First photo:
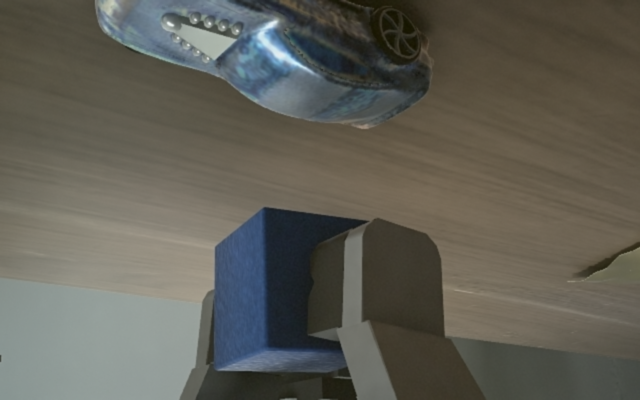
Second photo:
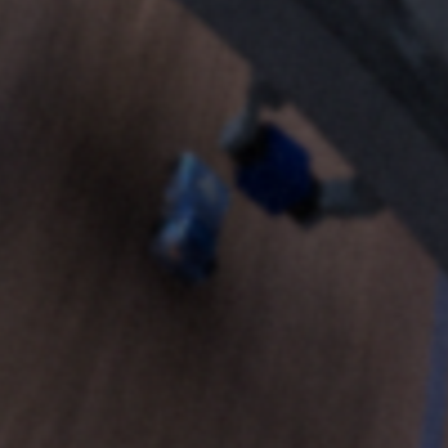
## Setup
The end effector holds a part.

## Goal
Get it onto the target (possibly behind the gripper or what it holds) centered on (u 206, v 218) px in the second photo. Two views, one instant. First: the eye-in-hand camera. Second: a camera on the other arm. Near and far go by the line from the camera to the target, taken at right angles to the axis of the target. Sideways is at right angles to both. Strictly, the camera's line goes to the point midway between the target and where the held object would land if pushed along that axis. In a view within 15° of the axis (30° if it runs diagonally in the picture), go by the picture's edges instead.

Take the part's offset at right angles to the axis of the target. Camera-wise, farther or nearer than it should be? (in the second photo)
Farther
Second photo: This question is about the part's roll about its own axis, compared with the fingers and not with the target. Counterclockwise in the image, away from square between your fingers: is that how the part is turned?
Yes
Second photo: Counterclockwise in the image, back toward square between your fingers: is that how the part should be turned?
No
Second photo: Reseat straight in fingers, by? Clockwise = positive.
+10°
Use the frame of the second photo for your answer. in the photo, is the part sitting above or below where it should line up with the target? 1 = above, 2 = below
1
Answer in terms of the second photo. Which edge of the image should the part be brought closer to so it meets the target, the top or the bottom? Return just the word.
bottom
